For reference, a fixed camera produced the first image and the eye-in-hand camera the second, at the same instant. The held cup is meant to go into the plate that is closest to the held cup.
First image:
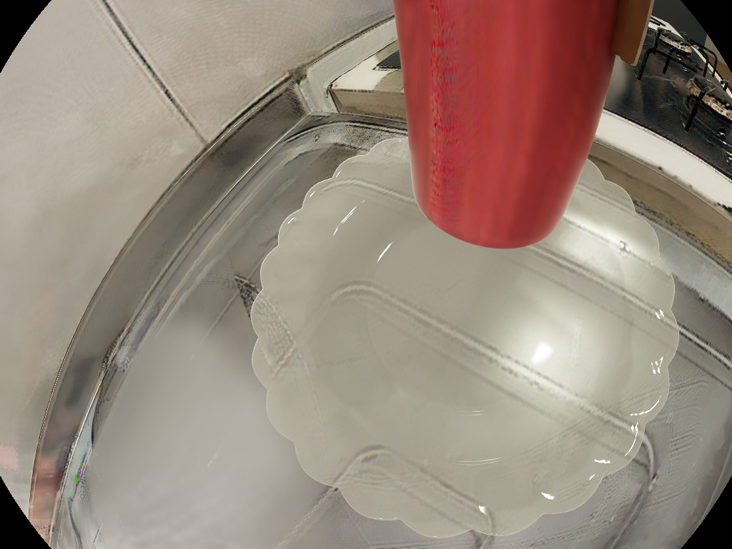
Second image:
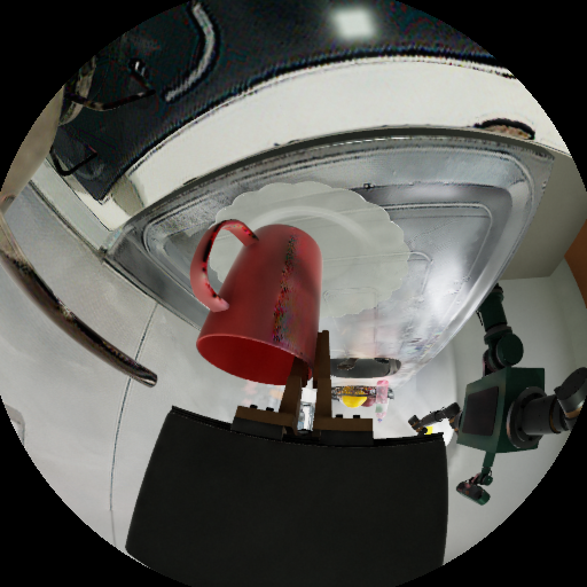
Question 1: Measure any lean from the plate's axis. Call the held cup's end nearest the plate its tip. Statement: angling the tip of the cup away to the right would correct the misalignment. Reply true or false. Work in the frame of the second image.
false
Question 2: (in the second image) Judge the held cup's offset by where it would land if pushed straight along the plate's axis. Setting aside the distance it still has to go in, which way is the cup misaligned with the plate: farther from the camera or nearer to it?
Nearer
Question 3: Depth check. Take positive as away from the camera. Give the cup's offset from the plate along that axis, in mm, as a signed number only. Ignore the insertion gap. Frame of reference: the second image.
-32.4
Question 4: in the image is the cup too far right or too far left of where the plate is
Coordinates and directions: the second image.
too far left
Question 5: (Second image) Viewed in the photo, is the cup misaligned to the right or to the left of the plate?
Left
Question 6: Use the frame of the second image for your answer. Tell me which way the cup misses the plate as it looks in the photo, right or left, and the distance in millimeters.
Left, 24.9 millimeters
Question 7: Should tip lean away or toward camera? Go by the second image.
toward
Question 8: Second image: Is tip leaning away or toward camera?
away
